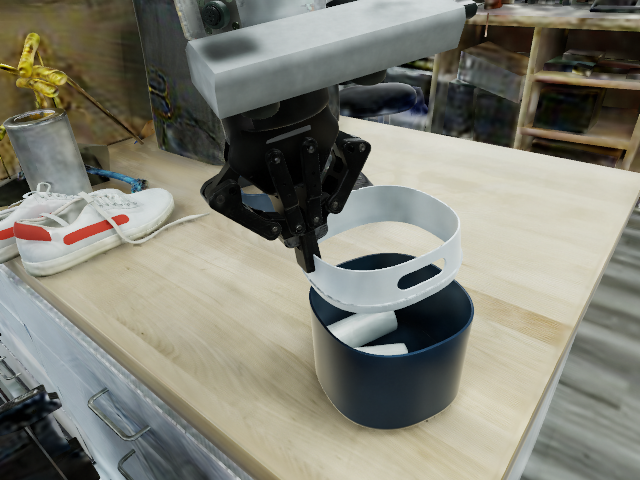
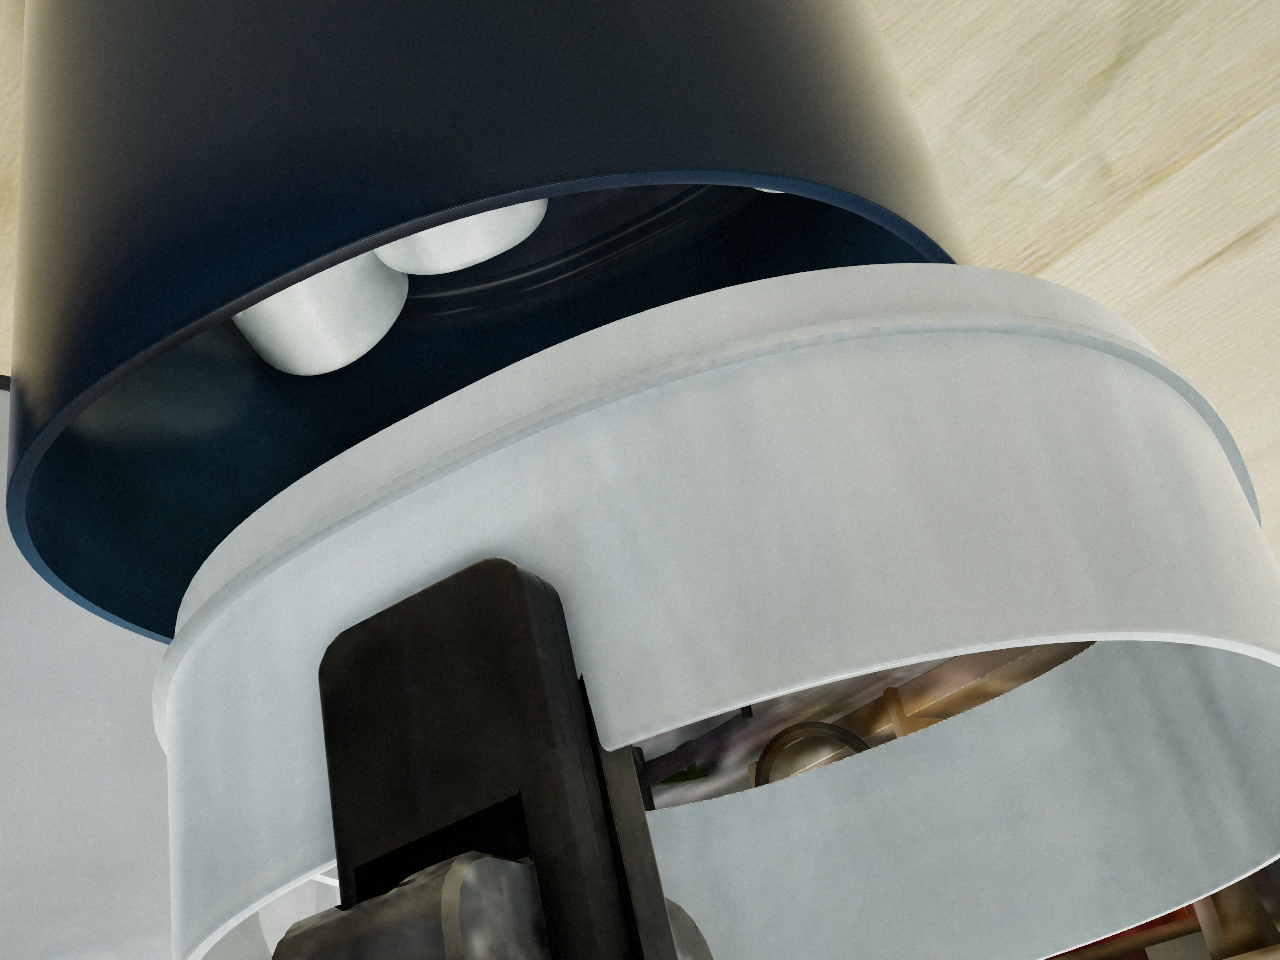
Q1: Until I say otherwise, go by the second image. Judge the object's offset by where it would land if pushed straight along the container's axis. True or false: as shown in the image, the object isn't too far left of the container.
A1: True

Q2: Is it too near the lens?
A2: Yes

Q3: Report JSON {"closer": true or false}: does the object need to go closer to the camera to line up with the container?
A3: {"closer": false}

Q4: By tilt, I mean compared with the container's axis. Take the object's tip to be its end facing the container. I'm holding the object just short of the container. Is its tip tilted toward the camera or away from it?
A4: Away from the camera.
